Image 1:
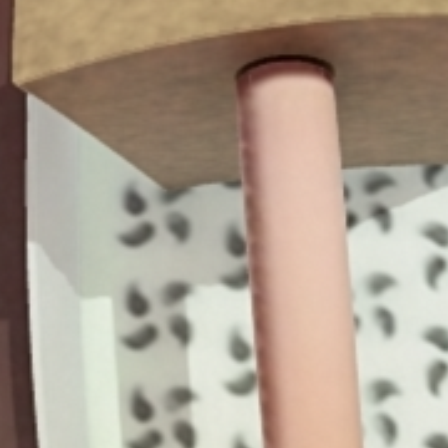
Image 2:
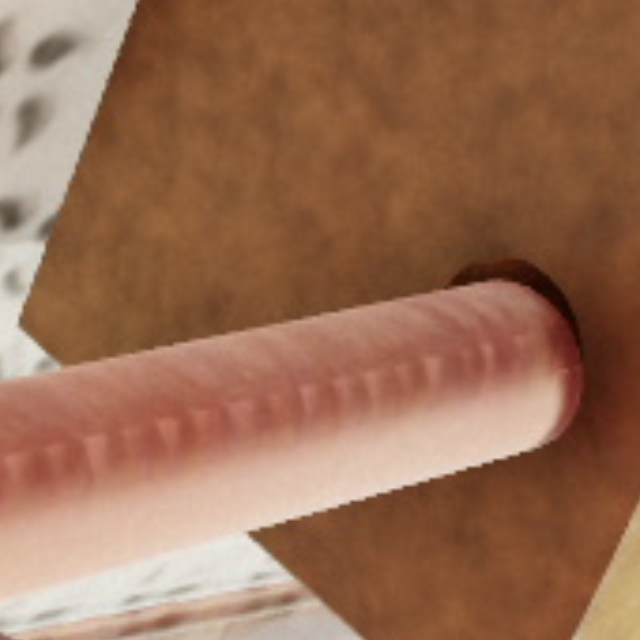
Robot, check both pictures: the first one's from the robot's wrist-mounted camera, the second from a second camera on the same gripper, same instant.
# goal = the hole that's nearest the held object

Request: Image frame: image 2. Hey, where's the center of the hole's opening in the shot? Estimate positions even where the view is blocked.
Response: [505, 345]
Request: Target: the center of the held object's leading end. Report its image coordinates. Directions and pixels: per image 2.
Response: [507, 364]
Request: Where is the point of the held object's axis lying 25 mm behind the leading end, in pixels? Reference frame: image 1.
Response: [294, 216]
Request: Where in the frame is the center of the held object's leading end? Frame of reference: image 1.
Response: [284, 83]
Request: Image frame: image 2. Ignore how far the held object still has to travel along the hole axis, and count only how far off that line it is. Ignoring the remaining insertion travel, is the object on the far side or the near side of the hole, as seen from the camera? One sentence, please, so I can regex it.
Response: It is on the near side.
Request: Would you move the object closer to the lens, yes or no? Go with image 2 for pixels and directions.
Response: No
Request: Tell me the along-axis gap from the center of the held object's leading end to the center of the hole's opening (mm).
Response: 2.9
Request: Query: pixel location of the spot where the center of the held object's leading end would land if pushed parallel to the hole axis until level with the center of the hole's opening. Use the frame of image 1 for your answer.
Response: [283, 69]
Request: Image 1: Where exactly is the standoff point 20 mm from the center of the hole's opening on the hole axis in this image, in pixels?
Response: [291, 179]
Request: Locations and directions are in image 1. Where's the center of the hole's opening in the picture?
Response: [284, 75]
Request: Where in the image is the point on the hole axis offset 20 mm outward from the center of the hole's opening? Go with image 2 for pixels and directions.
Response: [366, 363]
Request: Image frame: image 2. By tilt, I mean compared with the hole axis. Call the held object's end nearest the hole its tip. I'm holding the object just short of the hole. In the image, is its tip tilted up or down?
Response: Up
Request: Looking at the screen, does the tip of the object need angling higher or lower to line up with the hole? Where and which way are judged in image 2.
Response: Lower
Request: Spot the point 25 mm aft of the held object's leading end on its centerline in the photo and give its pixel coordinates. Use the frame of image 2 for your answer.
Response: [338, 406]
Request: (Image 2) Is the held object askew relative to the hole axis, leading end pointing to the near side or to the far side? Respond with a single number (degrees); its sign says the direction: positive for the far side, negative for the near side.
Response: 1.8
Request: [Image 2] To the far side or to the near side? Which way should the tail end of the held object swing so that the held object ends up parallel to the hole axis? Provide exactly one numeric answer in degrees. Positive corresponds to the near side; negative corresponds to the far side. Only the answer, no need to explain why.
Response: -1.8
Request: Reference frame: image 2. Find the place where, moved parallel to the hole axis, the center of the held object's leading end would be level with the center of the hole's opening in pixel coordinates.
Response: [526, 362]
